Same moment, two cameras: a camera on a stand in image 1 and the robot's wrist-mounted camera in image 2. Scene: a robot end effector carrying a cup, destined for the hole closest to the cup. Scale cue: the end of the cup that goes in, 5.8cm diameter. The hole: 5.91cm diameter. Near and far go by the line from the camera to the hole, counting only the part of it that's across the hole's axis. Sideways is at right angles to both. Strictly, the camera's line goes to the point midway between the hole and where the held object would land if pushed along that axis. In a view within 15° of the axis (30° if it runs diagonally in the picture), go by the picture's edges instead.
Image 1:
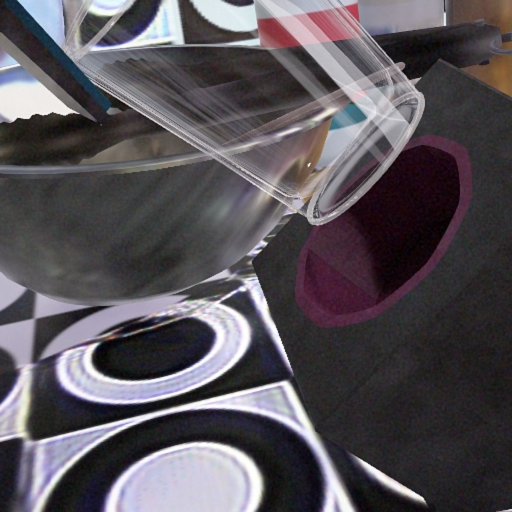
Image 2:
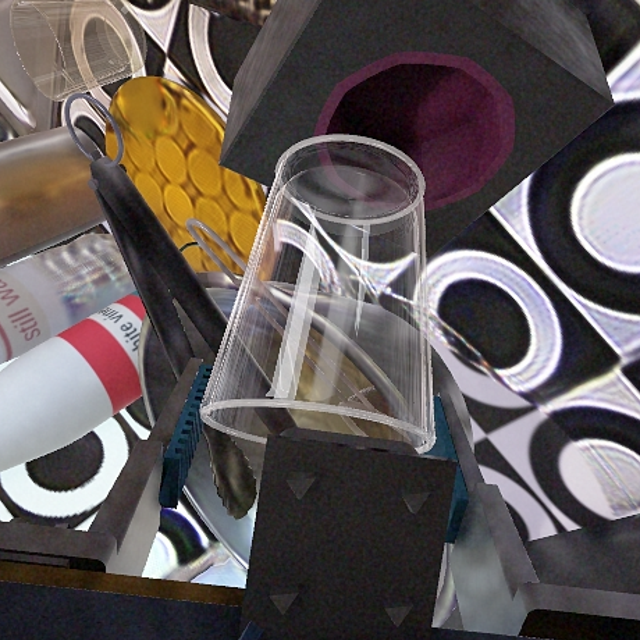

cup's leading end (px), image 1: (365, 160)
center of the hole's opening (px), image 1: (375, 227)
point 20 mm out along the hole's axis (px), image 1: (328, 188)
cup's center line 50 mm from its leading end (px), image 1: (240, 54)
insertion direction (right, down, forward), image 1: [0.73, 0.53, 0.43]
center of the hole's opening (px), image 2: (413, 142)
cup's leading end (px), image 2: (350, 182)
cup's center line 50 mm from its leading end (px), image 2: (332, 315)
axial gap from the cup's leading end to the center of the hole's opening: 0.7 cm
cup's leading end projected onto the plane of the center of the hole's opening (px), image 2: (350, 168)
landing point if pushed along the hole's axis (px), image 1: (379, 172)
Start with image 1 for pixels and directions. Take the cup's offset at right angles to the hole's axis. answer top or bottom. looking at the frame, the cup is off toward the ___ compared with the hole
top
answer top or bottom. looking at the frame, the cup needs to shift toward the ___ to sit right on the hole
bottom
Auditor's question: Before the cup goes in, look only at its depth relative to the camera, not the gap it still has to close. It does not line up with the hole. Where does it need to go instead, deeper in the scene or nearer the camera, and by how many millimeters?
Nearer the camera, 21 mm
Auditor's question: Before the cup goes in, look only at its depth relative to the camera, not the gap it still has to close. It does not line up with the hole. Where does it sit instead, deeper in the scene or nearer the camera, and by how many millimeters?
Deeper in the scene, 21 mm
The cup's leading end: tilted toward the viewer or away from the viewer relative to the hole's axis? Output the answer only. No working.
toward
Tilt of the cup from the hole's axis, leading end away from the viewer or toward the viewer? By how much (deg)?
toward, 13.0°
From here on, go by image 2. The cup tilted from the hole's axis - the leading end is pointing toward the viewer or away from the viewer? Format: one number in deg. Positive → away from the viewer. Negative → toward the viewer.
-11.6
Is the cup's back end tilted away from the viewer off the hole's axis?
yes
